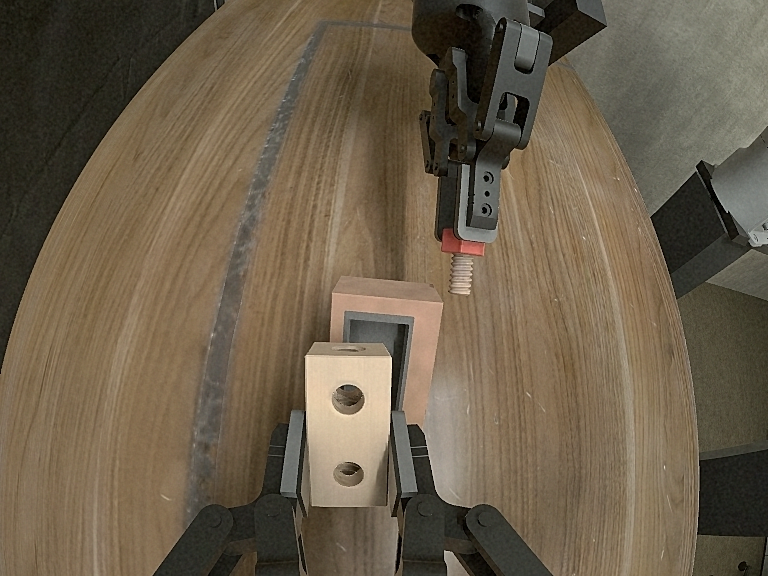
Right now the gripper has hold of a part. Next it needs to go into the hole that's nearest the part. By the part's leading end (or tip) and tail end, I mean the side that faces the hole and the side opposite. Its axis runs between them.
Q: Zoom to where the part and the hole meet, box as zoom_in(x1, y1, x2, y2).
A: zoom_in(220, 250, 510, 540)
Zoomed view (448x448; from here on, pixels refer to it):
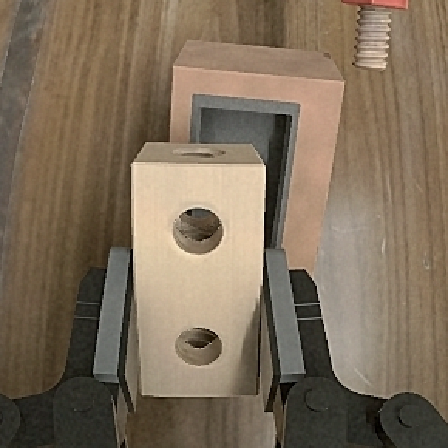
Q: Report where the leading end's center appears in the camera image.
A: x=198, y=249
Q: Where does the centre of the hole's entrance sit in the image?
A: x=237, y=196
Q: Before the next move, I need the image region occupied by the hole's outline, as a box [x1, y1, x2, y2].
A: [188, 106, 292, 272]
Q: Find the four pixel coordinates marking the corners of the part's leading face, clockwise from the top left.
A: x=144, y=141, x=253, y=143, x=248, y=342, x=148, y=341
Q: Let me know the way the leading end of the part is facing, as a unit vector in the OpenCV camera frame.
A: [-0.10, 0.00, 1.00]
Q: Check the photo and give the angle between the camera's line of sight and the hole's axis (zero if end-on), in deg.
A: 28
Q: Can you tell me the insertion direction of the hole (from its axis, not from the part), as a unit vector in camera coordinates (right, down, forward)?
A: [0.00, -0.24, 0.97]
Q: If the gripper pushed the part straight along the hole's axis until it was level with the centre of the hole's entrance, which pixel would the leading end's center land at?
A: x=207, y=190
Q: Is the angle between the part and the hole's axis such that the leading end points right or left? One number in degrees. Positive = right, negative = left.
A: -4
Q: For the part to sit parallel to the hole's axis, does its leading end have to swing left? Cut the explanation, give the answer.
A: No
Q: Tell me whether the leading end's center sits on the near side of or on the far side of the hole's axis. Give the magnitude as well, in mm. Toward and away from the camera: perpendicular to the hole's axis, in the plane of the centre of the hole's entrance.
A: 0.8 mm to the near side
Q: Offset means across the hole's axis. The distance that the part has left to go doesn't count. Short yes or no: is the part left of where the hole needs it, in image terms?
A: Yes
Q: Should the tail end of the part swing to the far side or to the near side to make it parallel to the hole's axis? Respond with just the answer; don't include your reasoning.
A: Far side
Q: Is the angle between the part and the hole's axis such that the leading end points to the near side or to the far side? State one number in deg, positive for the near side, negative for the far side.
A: -14
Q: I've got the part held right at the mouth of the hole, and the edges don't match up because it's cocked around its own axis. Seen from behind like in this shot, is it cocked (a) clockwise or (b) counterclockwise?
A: b
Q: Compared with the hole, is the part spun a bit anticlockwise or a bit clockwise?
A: anticlockwise
